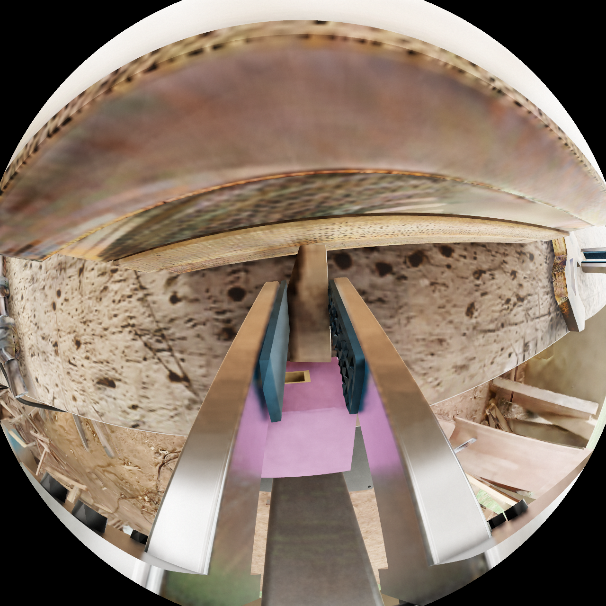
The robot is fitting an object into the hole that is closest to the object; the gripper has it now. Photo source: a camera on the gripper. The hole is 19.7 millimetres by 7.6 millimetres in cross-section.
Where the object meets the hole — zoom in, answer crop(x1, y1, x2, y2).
crop(150, 210, 390, 450)
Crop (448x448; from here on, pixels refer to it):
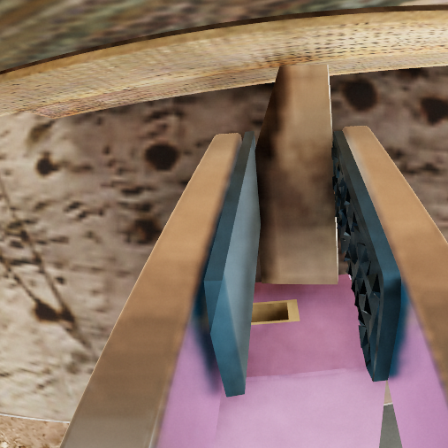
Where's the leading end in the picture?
[300, 278]
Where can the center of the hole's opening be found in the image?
[245, 313]
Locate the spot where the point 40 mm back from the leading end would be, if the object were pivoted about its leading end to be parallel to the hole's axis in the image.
[290, 110]
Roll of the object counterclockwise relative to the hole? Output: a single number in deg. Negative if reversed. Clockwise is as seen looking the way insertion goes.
-11
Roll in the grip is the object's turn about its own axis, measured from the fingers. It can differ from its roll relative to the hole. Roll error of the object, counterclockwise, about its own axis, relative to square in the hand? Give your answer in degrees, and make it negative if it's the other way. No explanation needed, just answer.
-8
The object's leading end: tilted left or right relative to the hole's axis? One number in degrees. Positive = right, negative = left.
0
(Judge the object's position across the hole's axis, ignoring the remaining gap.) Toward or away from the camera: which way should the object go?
Toward the camera
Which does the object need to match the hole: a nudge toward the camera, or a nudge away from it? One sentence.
It needs a nudge toward the camera.
